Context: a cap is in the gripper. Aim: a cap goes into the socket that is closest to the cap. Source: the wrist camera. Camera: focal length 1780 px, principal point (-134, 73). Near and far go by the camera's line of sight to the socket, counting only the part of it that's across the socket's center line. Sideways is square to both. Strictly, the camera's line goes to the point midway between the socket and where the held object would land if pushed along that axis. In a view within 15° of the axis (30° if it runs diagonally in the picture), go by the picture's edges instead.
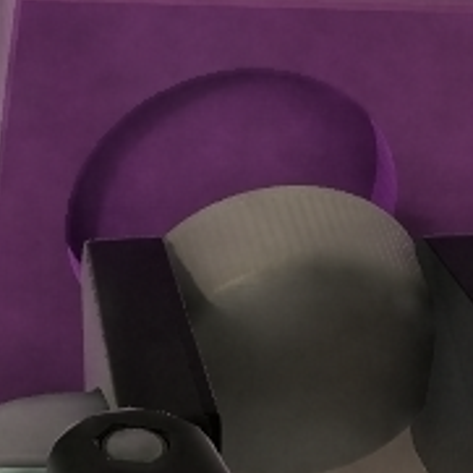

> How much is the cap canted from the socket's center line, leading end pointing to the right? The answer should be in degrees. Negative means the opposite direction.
3
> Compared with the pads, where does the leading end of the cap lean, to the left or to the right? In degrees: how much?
3° left
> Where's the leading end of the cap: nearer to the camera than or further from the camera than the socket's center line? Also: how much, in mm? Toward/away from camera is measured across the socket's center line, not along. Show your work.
Leading end at (272, 305), socket at (231, 214)
Gap along the axis ≈ 13.2 mm
Pushed straight in, it lands at (238, 228)
Its miss has a component of 15.7 px further from the camera
Scale that way ≈ 7.95 px/mm
Offset = 15.7 / 7.95 = 2.0 mm
Answer: 2.0 mm further
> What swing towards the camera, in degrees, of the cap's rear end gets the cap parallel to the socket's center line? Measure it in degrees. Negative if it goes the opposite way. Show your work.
If it were straight, the cap would be seen about 40° from end-on
It's seen about 42° from end-on
Its rear end leans 42 - 40 = 2° further from the camera, so its leading end points nearer to the camera
Answer: 2
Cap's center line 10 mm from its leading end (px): (298, 376)
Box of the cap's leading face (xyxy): [122, 184, 422, 416]
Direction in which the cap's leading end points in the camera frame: [-0.04, -0.53, 0.84]
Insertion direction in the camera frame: [-0.06, -0.48, 0.87]
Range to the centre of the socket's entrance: 18.5 cm
